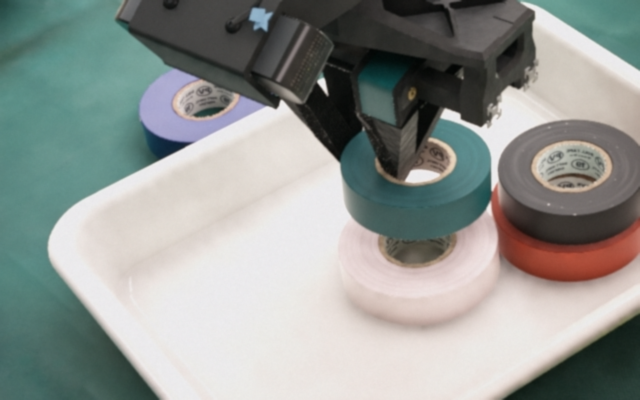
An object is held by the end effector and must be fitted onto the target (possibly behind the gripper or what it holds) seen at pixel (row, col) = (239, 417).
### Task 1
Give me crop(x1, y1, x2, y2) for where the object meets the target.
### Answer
crop(250, 90, 520, 360)
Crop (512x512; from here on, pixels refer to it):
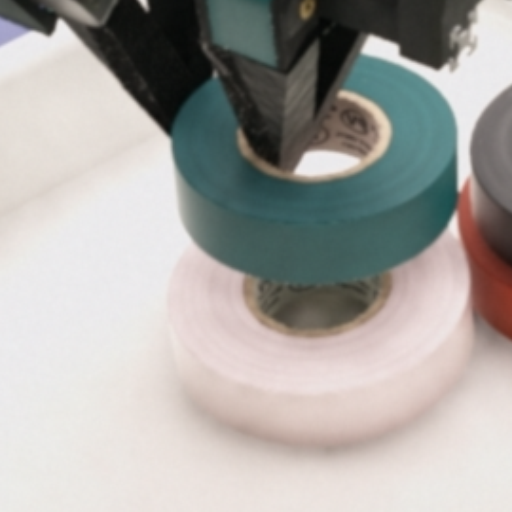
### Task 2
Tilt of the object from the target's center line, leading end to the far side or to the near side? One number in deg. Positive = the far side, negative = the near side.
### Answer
-3
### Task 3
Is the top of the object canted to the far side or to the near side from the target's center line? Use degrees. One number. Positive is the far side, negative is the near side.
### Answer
3
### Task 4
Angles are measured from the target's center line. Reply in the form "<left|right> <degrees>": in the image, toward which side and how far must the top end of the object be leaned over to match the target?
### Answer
left 3
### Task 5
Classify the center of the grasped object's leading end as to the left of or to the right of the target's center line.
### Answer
right
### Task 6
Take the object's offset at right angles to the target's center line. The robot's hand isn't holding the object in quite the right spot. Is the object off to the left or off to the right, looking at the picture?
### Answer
It's off to the right.
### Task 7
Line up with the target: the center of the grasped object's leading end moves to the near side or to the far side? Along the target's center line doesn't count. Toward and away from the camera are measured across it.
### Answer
near side
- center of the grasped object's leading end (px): [316, 193]
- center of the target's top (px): [317, 284]
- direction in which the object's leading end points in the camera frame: [0.08, 0.78, 0.62]
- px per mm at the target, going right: 4.0
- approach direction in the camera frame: [0.13, 0.74, 0.66]
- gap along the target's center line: 20.4 mm
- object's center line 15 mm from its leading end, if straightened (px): [311, 147]
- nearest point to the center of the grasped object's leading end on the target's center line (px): [310, 223]
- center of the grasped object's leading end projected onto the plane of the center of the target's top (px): [323, 254]
